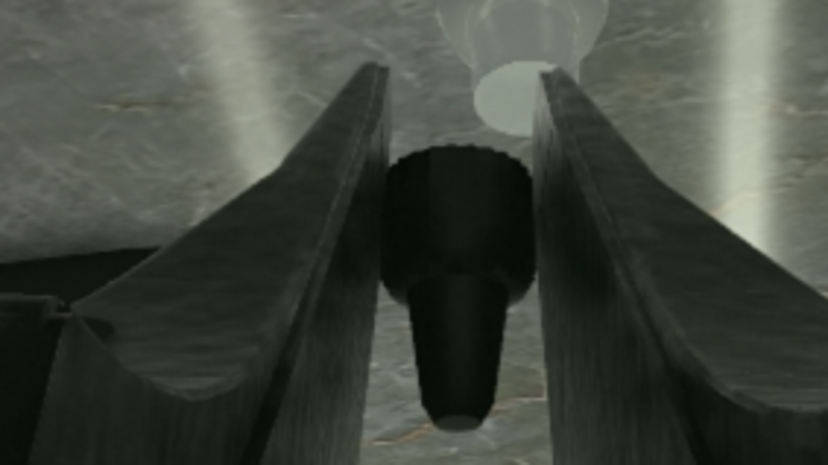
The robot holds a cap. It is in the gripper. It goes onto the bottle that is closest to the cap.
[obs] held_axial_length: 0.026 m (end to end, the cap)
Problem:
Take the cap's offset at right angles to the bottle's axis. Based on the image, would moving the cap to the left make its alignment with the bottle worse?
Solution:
Yes
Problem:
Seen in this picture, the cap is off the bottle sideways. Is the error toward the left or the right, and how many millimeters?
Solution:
Toward the left, 7.5 mm
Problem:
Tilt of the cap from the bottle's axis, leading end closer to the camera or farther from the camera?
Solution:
Closer
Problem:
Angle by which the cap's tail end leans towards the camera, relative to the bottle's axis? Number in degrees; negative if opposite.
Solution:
-12.9
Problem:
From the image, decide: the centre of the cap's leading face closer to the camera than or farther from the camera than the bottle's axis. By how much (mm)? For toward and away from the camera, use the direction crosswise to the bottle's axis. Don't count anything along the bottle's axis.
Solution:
Closer, 1.4 mm
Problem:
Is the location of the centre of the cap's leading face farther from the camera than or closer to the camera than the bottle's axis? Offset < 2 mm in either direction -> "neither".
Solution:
neither
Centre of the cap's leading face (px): (457, 181)
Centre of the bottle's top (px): (526, 99)
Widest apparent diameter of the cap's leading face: 149 px
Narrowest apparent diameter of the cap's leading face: 72 px
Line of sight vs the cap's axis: 61.1°
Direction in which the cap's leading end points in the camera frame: [-0.03, -0.83, 0.56]
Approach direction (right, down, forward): [-0.03, -0.69, 0.73]
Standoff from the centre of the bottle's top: 13.0 mm
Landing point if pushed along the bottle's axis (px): (458, 91)
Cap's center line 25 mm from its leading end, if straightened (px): (457, 390)
